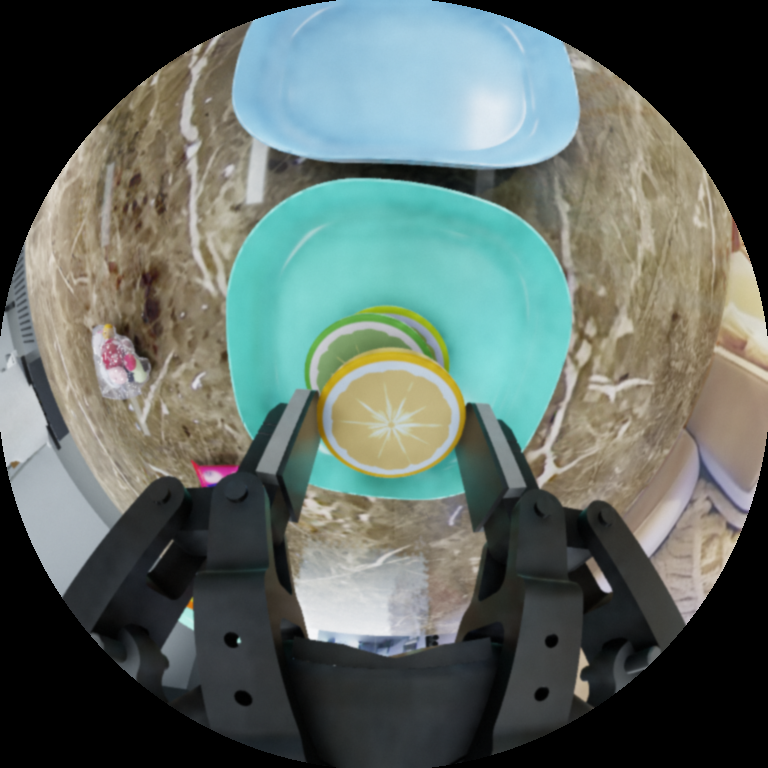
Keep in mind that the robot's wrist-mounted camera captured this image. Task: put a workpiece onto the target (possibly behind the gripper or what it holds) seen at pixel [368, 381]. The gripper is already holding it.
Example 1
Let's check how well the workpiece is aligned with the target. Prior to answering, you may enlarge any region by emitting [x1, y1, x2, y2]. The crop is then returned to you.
[240, 260, 510, 530]
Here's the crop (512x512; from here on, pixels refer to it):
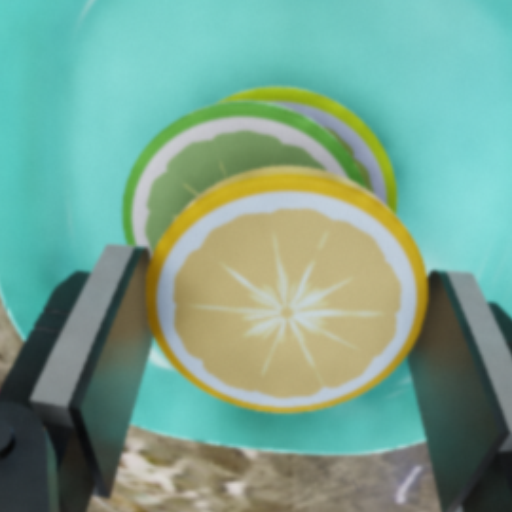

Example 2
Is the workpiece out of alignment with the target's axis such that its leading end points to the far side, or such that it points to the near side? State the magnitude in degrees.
far side, 1°
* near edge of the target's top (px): (252, 103)
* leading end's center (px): (286, 288)
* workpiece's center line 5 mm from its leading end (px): (286, 303)
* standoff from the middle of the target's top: 9.2 mm
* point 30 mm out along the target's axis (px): (228, 322)
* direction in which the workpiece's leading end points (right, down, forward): [0.00, -0.44, 0.90]
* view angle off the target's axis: 27°
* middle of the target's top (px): (244, 230)
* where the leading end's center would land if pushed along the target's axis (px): (286, 263)
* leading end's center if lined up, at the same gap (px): (240, 253)
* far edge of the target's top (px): (238, 332)

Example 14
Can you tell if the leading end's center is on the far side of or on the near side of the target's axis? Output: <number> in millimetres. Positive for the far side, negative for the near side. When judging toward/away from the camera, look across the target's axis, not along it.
6.8

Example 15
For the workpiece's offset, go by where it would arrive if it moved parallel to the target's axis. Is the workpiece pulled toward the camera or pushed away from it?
pushed
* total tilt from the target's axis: 1°
